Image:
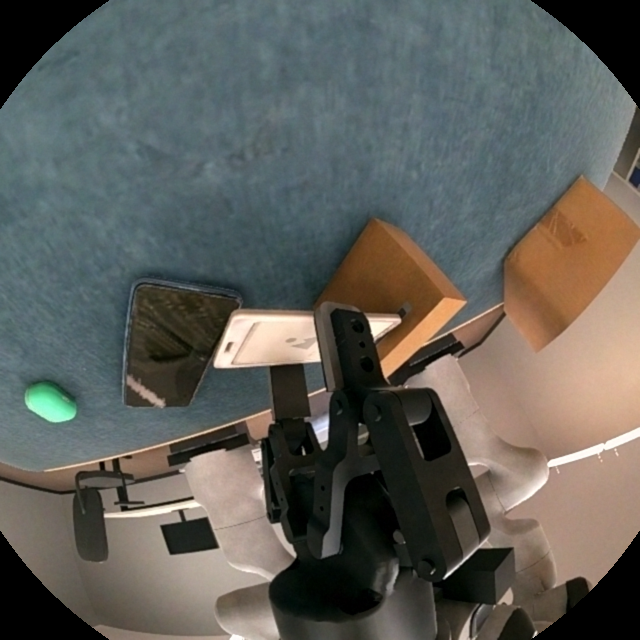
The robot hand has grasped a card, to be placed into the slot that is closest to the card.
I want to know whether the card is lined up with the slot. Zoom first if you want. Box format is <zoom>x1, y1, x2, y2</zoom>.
<zoom>170, 140, 490, 460</zoom>
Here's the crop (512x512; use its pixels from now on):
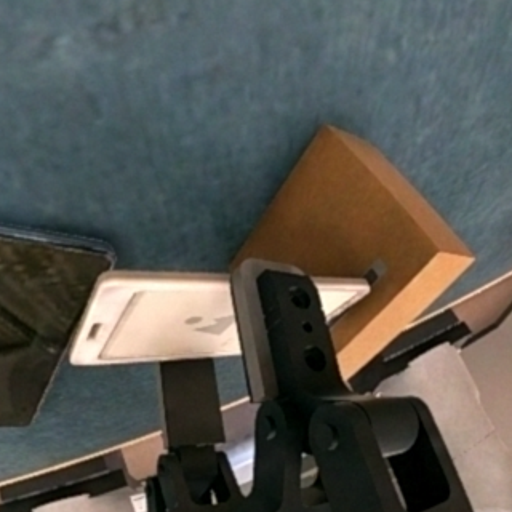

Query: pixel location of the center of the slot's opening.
(331, 319)

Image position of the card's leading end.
(324, 318)

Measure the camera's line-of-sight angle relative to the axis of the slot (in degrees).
41 deg

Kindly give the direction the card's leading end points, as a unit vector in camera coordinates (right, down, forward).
[0.84, 0.01, 0.54]

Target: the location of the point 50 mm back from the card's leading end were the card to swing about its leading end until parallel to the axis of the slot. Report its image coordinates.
(220, 324)

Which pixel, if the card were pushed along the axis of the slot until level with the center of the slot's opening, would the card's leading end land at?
(329, 318)

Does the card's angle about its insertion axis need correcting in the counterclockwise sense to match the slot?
Yes.

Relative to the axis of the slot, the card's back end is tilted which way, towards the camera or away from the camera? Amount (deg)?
away, 4 deg

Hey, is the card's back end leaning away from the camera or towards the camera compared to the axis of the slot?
away

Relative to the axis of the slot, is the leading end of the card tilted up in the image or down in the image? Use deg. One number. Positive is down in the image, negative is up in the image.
1
